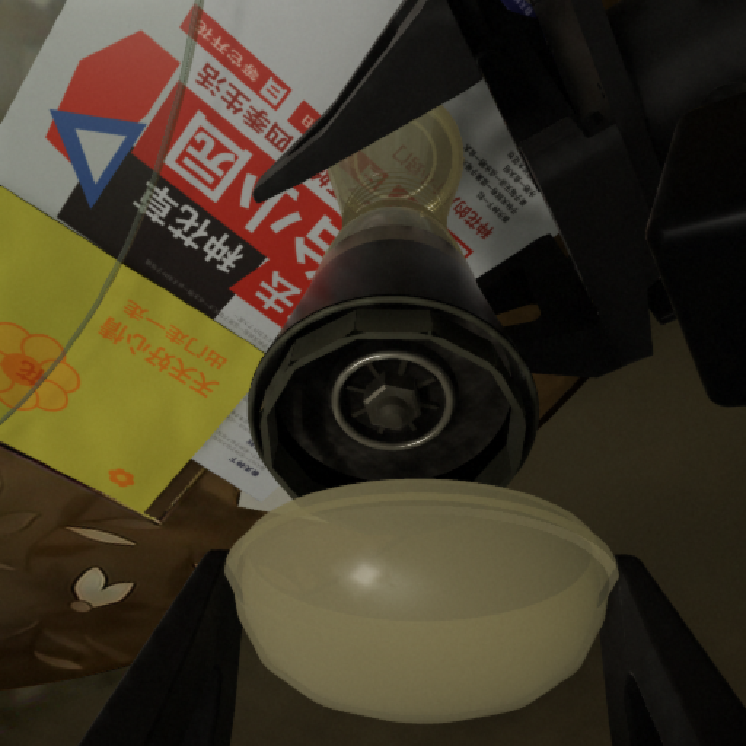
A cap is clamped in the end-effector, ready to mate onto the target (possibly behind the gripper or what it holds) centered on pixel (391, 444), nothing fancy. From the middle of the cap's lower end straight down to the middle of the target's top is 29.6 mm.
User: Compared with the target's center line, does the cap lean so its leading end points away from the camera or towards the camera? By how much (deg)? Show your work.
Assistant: If it were straight, the cap would be seen about 50° from end-on
It's seen about 68° from end-on
Its rear end leans 68 - 50 = 18° away from the camera, so its leading end points towards the camera
Answer: towards, 18°
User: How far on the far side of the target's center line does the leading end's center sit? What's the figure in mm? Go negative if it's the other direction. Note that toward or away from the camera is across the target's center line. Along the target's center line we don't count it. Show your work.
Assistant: Leading end at [417, 565], target at [391, 444]
Gap along the axis ≈ 29.6 mm
Pushed straight on, it lands at [413, 442]
Its miss has a component of 2.3 px towards the camera
Scale that way ≈ 4.0 px/mm
Offset = 2.3 / 4.0 = 0.6 mm
Answer: -0.6
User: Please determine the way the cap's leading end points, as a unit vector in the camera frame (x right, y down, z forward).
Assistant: [0.03, -0.78, 0.62]
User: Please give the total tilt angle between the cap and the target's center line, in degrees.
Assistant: 17°
